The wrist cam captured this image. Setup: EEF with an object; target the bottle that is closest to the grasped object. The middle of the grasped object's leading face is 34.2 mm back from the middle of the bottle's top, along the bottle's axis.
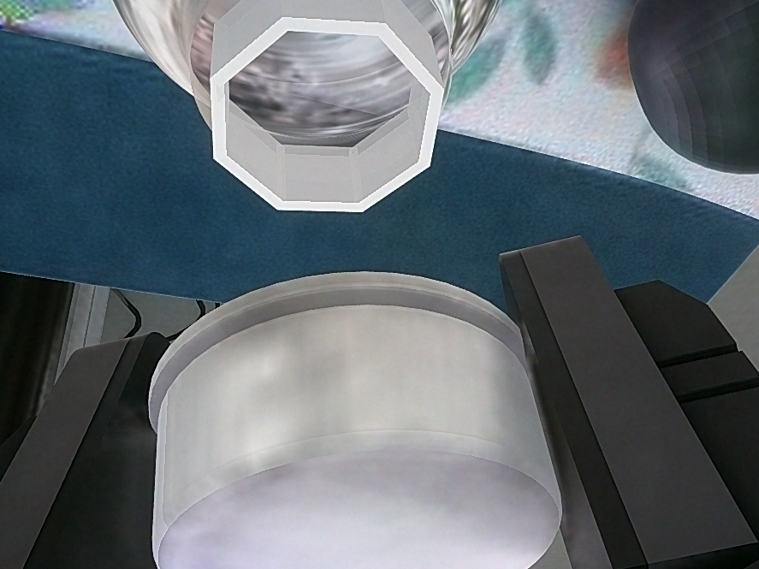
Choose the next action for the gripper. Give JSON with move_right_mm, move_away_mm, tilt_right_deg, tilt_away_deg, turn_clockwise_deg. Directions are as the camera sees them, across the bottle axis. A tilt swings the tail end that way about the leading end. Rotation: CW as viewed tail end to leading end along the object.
{"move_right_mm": 0.5, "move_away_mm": -3.0, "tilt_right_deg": -1, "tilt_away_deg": -3, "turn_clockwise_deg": 0}
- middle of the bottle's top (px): [326, 125]
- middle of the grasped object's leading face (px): [345, 399]
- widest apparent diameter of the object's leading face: 386 px
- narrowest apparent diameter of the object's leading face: 219 px
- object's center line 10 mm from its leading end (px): [356, 508]
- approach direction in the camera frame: [-0.10, -0.75, 0.66]
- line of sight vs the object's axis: 56°
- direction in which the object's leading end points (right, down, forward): [-0.11, -0.77, 0.62]
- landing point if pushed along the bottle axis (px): [324, 148]
